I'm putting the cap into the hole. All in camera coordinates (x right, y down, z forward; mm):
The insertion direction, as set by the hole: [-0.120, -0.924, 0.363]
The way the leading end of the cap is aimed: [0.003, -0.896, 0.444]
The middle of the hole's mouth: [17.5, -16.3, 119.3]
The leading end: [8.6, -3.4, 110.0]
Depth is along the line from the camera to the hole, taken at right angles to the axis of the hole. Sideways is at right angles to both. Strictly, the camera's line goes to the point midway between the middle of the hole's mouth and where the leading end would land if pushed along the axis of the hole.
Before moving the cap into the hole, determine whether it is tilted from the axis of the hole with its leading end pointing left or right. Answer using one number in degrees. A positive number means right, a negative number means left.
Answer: 6

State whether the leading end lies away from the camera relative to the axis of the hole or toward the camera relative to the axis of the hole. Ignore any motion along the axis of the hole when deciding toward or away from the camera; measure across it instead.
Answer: Toward

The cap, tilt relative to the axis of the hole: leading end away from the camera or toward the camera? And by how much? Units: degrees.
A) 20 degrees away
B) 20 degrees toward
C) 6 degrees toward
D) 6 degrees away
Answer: D

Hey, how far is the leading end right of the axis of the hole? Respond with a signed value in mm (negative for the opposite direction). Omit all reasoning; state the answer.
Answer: -9.8
